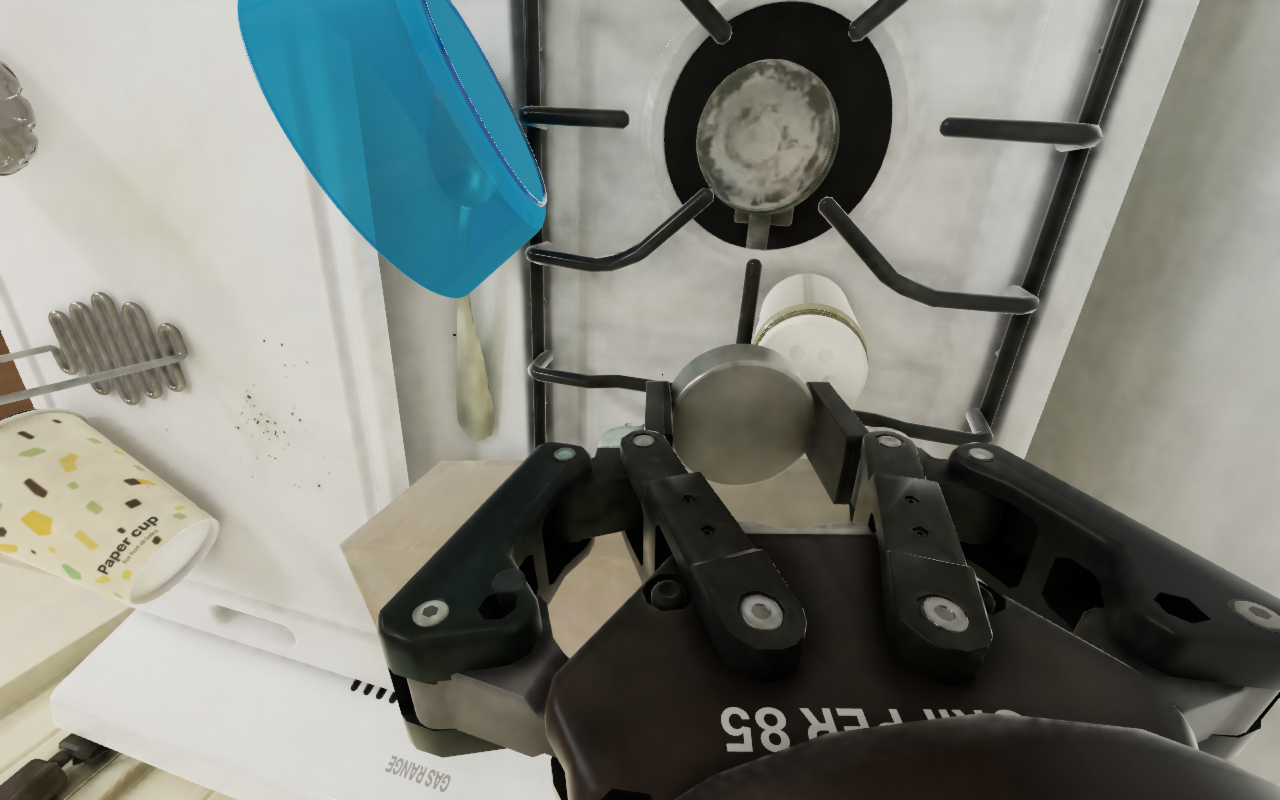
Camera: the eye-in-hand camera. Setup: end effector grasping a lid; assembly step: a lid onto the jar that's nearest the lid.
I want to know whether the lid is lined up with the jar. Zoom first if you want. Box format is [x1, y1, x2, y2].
[510, 130, 950, 570]
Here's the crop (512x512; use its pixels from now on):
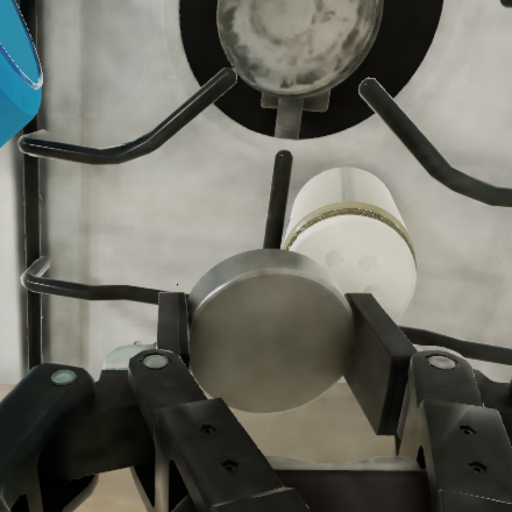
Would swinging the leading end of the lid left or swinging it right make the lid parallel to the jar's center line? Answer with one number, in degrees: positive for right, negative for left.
15
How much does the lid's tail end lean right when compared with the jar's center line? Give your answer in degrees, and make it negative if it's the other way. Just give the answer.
15
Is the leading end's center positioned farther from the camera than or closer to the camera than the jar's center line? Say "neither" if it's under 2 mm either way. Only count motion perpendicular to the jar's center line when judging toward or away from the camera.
Farther
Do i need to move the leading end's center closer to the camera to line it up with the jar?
Yes
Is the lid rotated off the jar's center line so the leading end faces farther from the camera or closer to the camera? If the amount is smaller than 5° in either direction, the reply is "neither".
Closer
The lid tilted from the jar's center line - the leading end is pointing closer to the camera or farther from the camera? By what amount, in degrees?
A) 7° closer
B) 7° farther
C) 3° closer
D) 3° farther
A
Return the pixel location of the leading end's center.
[262, 322]
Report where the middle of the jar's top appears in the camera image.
[346, 281]
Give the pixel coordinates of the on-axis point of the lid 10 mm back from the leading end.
[268, 341]
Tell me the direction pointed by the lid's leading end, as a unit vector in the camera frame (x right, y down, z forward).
[0.01, -0.49, 0.87]
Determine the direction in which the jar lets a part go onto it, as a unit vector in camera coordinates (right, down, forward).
[0.26, -0.37, 0.89]
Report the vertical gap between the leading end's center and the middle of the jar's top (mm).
28.0
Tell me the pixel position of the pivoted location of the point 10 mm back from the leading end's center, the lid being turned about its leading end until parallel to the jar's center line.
[258, 336]
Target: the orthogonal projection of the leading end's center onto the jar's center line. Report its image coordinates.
[349, 315]
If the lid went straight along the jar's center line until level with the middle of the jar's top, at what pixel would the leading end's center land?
[270, 288]
